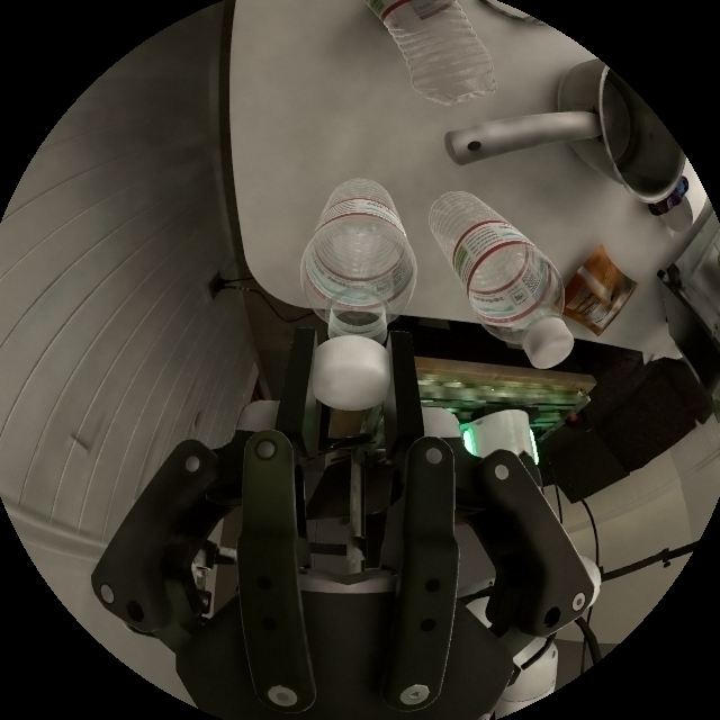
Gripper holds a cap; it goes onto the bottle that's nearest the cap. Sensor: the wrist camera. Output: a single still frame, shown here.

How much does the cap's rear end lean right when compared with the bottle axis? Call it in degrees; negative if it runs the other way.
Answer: 1
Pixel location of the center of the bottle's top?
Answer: (357, 316)
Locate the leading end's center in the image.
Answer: (351, 364)
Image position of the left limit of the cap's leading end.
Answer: (312, 363)
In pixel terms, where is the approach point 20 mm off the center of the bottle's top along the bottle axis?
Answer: (356, 349)
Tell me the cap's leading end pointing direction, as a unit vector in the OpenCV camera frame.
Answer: [0.00, -0.75, 0.67]
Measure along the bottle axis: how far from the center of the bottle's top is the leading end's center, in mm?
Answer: 29 mm
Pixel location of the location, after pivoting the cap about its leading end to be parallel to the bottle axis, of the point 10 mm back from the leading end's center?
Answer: (350, 387)
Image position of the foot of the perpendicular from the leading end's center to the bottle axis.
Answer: (356, 368)
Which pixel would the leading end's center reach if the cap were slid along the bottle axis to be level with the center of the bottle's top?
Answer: (353, 312)
